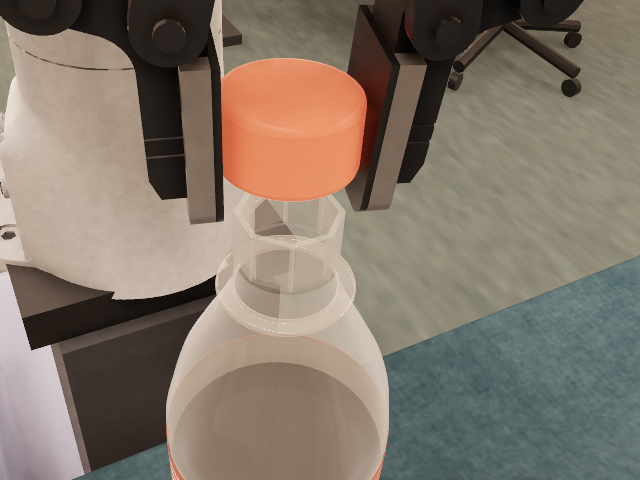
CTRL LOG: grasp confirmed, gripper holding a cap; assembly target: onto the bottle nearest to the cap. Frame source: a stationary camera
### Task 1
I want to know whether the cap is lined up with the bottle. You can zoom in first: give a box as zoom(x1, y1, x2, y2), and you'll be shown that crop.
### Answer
zoom(110, 50, 400, 340)
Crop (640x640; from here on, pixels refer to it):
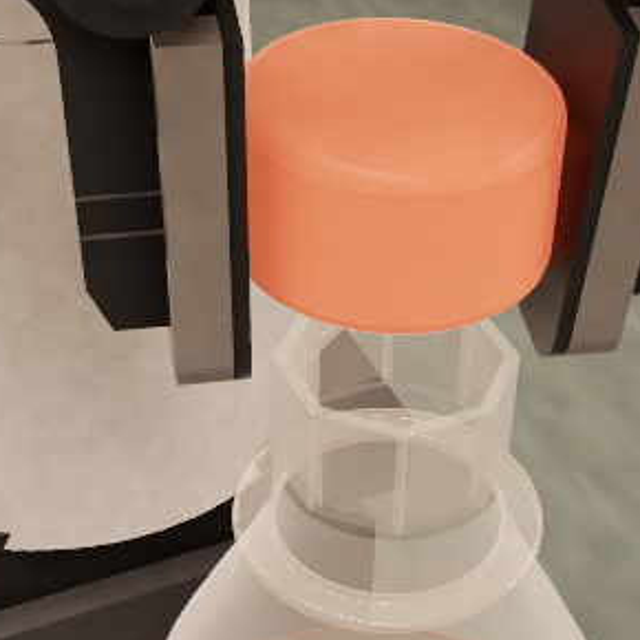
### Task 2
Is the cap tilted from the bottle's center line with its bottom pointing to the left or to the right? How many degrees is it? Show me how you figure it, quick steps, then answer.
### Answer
Bottom at [392, 248]
10 mm back along its center line: [396, 154]
If it were straight, that would be at [397, 155]
The difference has a component of 1.1 px to the left
At about 11.27 px/mm, that's 1.1 / 11.27 = 0.1 mm
Its tail end leans asin(0.1 / 10) = 1° that way, so its bottom points to the right
So: 1 degree right
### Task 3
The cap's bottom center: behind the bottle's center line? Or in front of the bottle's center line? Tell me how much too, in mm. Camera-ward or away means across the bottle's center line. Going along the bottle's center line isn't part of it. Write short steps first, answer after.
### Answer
Bottom at [392, 248], bottle at [397, 355]
Gap along the axis ≈ 11.7 mm
Pushed straight on, it lands at [386, 346]
Its miss has a component of 8.0 px away from the viewer
Scale that way ≈ 6.41 px/mm
Offset = 8.0 / 6.41 = 1.2 mm
So: 1.2 mm behind
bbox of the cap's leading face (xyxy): [234, 167, 548, 342]
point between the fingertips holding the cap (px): [384, 257]
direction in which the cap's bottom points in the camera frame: [-0.07, 0.77, 0.64]
